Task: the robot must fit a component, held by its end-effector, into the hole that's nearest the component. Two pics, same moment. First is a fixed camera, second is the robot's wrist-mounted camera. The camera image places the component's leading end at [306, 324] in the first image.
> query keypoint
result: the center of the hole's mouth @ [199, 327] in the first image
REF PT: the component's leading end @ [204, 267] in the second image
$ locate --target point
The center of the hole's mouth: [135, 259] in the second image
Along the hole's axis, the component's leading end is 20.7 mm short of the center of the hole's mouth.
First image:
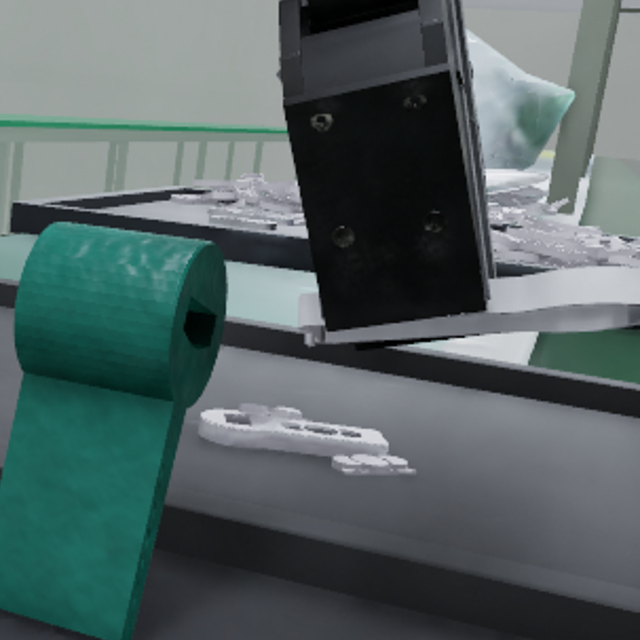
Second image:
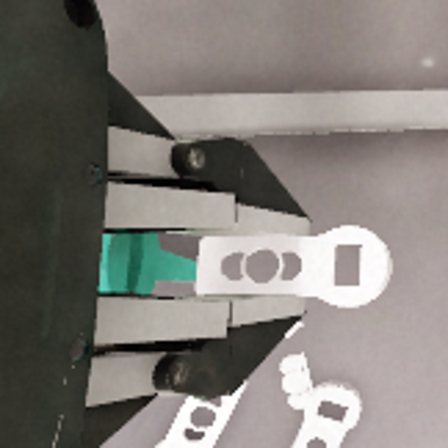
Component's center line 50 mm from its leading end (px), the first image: [608, 304]
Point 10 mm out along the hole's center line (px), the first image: [249, 335]
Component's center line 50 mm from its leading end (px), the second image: [364, 266]
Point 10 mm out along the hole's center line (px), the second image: [171, 259]
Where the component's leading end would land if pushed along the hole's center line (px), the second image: [129, 266]
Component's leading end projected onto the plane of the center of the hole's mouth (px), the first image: [199, 307]
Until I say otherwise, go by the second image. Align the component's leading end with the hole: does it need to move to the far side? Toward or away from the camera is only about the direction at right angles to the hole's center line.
Yes
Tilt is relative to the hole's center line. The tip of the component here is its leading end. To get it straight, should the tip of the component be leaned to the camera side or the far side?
Lean it 13° to the camera side.
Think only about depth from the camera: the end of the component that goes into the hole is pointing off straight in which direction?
Away from the camera
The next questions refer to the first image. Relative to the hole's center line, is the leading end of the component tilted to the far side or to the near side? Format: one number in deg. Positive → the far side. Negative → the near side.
-1
